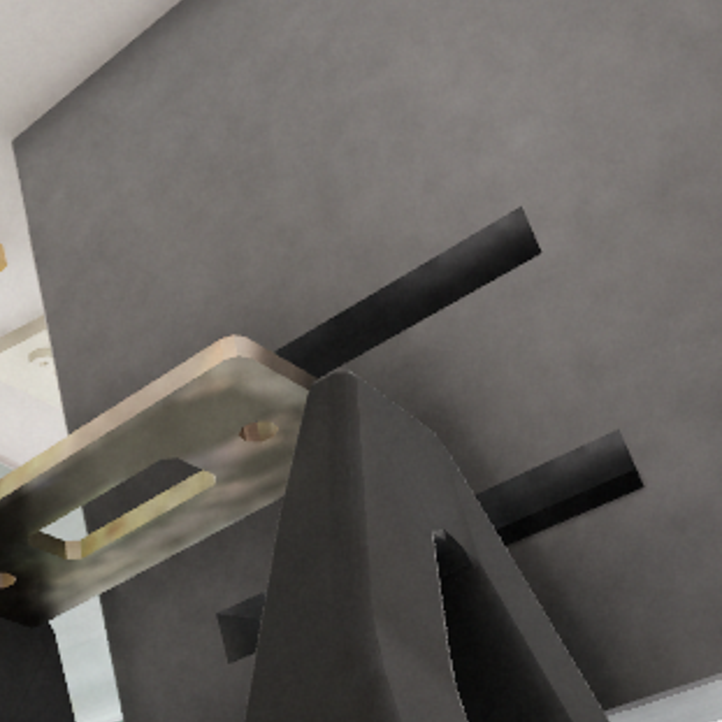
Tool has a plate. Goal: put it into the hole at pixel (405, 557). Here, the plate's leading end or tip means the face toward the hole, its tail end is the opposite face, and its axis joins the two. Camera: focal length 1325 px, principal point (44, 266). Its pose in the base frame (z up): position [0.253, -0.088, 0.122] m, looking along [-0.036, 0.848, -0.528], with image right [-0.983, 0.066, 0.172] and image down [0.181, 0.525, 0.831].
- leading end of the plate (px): (193, 534)
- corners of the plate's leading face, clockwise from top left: (29, 612), (387, 418), (393, 438), (31, 630)
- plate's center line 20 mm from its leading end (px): (40, 468)
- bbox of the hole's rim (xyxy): [216, 428, 644, 664]
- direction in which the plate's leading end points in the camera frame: [0.73, 0.40, 0.56]
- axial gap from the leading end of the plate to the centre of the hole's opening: 21.4 mm
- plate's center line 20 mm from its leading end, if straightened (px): (40, 505)
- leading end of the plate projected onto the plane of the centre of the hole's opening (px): (325, 559)

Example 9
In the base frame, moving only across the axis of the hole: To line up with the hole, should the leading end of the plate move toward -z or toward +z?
+z

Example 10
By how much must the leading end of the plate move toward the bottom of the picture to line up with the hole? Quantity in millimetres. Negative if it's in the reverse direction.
-1.7

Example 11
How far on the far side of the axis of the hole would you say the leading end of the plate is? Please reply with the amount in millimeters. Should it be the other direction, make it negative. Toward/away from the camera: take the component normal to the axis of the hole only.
+9.5

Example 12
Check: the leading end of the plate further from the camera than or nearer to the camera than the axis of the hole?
further

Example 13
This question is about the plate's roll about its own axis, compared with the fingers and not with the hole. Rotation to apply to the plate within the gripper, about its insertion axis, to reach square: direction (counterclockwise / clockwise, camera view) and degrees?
clockwise, 2°

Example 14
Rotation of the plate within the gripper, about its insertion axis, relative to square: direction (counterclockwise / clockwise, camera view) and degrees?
counterclockwise, 2°

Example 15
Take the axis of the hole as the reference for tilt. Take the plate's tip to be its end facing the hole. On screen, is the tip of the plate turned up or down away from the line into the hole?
down

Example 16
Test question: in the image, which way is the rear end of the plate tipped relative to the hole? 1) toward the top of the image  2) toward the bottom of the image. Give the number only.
1

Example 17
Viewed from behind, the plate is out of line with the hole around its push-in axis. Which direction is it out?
Counterclockwise

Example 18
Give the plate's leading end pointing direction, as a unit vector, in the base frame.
[-0.66, 0.73, 0.17]

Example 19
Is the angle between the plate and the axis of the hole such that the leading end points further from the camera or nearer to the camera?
nearer

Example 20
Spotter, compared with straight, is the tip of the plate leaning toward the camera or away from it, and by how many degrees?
Toward the camera, 4°

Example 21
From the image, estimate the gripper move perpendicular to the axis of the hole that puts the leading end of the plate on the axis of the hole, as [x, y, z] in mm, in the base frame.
[-6.5, -6.3, 3.3]

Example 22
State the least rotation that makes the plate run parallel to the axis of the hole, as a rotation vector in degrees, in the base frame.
[-7, -7, 2]
